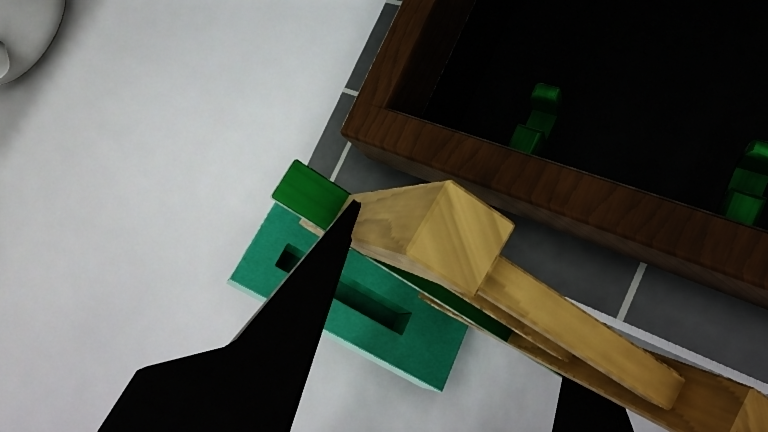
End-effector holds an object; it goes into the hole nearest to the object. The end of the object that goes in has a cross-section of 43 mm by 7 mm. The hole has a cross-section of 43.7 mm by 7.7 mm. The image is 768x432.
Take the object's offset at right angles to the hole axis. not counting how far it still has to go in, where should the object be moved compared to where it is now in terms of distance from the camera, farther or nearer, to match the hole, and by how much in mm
nearer, 3.1 mm
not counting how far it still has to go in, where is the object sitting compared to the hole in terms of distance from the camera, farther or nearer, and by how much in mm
farther, 3.1 mm
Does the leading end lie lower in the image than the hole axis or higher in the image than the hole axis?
Higher
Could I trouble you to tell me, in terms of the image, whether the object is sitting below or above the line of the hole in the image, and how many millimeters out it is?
Above, 6.2 mm
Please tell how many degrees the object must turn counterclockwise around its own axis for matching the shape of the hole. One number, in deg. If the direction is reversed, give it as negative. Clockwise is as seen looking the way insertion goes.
1
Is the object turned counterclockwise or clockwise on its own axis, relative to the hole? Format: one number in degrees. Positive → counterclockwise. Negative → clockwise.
-1
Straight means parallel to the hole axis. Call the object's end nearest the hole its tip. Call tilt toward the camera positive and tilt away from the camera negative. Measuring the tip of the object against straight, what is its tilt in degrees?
-9°
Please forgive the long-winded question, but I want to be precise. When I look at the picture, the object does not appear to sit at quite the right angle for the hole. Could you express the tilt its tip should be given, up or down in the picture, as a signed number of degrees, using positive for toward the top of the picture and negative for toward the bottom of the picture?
-10°
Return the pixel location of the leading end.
(378, 256)
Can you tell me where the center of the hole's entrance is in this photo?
(346, 290)
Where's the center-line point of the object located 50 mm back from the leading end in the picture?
(452, 283)
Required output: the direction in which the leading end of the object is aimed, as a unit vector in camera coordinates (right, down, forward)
[-0.25, -0.01, 0.97]
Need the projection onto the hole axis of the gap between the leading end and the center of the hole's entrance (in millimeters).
25.4 mm
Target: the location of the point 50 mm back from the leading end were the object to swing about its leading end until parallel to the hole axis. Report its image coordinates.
(480, 217)
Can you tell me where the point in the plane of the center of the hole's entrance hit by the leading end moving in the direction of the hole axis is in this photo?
(349, 267)
